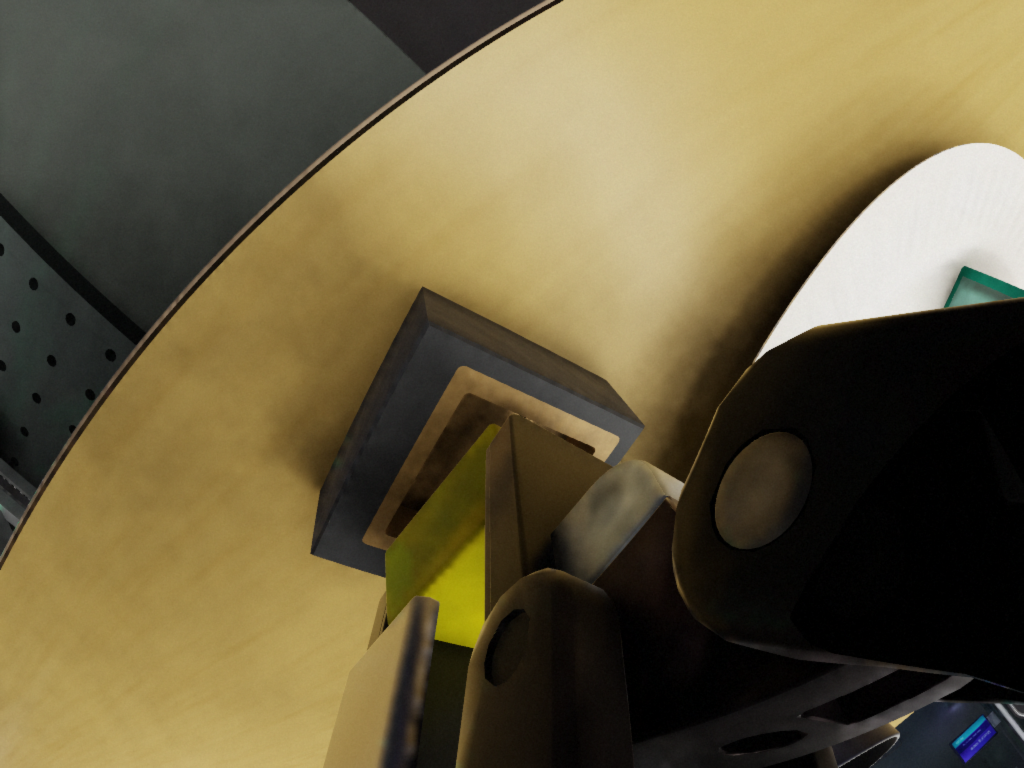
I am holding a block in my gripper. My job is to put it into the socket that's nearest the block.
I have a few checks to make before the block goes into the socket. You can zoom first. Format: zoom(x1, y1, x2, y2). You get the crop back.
zoom(290, 320, 640, 670)
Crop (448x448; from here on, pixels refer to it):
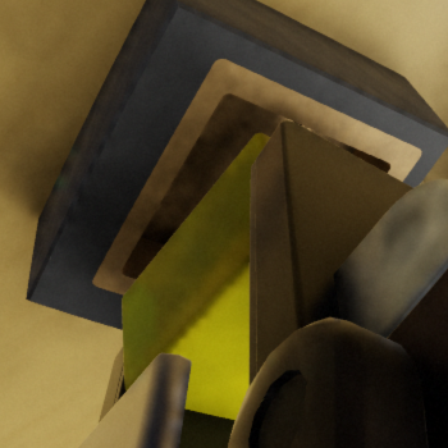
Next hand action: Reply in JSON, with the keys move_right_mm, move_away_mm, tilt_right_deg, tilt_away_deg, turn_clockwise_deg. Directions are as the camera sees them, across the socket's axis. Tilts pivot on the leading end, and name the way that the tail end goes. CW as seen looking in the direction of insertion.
{"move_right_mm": 0.1, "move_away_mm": -2.0, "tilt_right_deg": 0, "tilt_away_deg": 0, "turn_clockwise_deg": -7}
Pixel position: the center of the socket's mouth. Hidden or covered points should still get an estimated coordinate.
[254, 222]
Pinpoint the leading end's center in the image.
[263, 258]
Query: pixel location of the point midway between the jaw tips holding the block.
[263, 283]
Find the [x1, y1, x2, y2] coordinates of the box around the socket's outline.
[119, 91, 393, 320]
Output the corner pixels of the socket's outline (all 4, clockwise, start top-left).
[225, 91], [393, 164], [277, 320], [119, 273]
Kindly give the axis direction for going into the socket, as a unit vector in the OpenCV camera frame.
[-0.21, -0.43, 0.88]
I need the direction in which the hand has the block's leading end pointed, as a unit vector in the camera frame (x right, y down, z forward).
[-0.20, -0.43, 0.88]
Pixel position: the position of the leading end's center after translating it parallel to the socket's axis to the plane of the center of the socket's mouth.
[256, 233]
